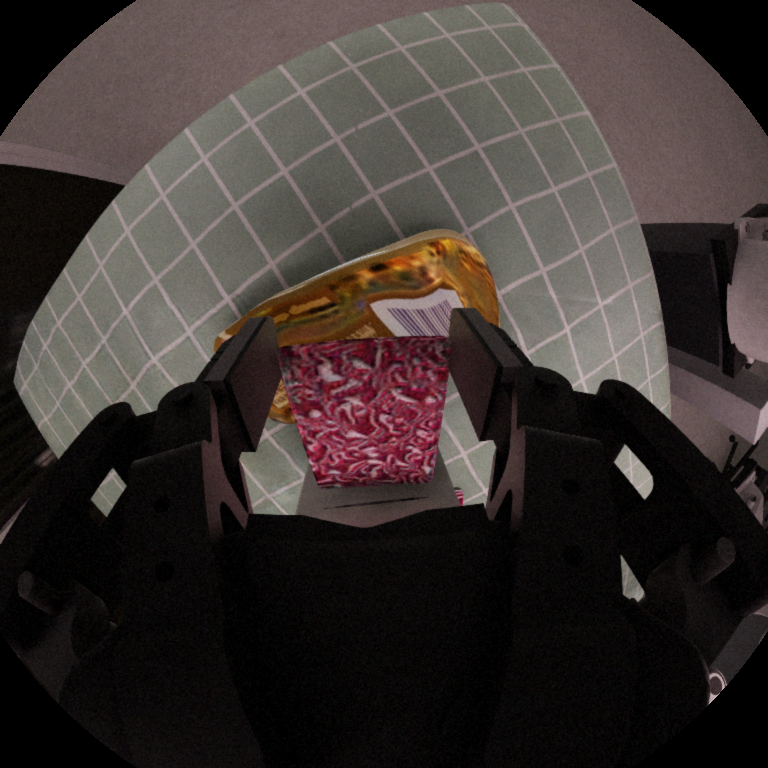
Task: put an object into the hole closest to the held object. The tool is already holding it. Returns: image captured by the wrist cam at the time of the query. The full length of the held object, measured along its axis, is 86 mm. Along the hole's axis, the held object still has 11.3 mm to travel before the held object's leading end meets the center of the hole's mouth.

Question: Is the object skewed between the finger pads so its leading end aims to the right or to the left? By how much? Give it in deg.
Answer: 1° right

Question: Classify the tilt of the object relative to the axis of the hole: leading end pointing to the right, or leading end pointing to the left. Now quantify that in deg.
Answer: 2° left

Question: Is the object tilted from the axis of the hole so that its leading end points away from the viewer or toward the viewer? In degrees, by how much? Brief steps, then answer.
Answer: If it were straight, the object would be seen about 51° from end-on
It's seen about 30° from end-on
Its rear end leans 51 - 30 = 21° toward the viewer, so its leading end points away from the viewer
So: 21° away

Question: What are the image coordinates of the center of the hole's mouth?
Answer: [377, 502]

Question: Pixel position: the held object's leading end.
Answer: [375, 486]

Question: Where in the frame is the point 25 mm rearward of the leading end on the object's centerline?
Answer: [372, 458]

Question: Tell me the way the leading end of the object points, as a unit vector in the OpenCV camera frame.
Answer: [0.03, 0.75, 0.66]

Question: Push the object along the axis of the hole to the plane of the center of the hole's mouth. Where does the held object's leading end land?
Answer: [378, 502]
